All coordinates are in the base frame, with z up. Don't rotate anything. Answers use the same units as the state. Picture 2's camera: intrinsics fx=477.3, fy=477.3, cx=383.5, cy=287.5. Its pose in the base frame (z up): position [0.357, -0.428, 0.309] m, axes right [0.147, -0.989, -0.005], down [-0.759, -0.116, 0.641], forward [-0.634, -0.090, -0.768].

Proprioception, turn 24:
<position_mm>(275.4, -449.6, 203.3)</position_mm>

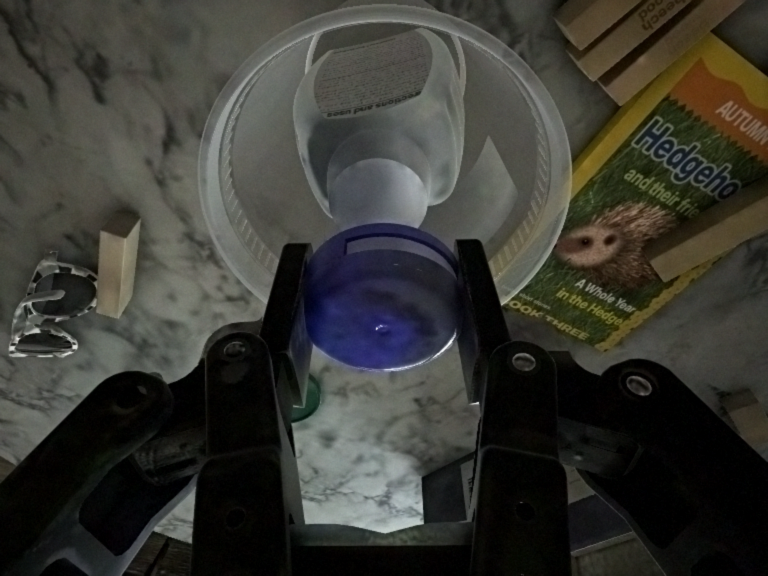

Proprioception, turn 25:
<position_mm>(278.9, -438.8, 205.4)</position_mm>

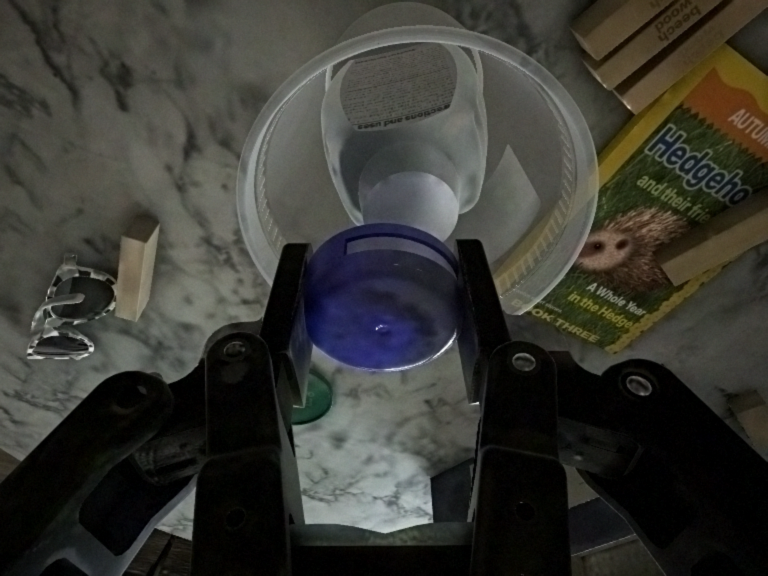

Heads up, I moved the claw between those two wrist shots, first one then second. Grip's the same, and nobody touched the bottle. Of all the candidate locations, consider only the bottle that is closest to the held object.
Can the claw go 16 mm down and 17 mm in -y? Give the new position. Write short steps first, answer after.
Now at (278.9, -438.8, 205.4)
Move by (0.0, -17.0, -16.0)
x: 278.9 + 0.0 = 278.9
y: -438.8 - 17.0 = -455.8
z: 205.4 - 16.0 = 189.4
=> (278.9, -455.8, 189.4)

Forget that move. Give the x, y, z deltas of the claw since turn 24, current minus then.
(3.5, 10.8, 2.1)

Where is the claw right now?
(278.9, -438.8, 205.4)
